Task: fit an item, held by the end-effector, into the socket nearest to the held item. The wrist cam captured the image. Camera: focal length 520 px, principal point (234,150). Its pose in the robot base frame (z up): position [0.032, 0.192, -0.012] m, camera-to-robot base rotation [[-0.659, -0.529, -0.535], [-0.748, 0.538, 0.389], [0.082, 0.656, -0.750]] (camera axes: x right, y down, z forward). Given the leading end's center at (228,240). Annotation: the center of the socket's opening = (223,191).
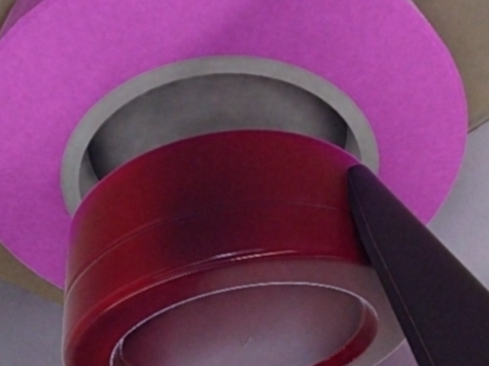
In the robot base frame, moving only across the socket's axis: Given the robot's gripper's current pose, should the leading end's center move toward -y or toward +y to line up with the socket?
+y
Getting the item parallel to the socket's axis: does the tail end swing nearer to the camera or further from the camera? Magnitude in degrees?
5° nearer
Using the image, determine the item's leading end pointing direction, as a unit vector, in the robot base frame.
[0.10, 0.00, -0.99]
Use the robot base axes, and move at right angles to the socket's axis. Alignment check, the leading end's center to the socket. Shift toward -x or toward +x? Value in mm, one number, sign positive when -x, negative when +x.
1
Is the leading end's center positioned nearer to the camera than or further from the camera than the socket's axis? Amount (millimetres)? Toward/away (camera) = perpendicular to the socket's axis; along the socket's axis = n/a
2 mm nearer
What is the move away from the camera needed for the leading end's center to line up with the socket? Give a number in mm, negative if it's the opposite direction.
2
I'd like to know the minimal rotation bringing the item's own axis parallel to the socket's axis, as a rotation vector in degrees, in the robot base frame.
[0, 6, 0]
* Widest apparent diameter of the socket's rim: 284 px
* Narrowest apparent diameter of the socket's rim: 200 px
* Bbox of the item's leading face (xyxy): [67, 127, 378, 314]
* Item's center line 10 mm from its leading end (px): (239,302)
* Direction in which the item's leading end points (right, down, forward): [-0.15, -0.71, 0.69]
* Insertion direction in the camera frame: [-0.08, -0.66, 0.75]
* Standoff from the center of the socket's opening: 12 mm
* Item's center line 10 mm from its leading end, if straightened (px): (234,300)
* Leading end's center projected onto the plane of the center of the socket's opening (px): (223,182)
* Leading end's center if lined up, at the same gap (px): (228,249)
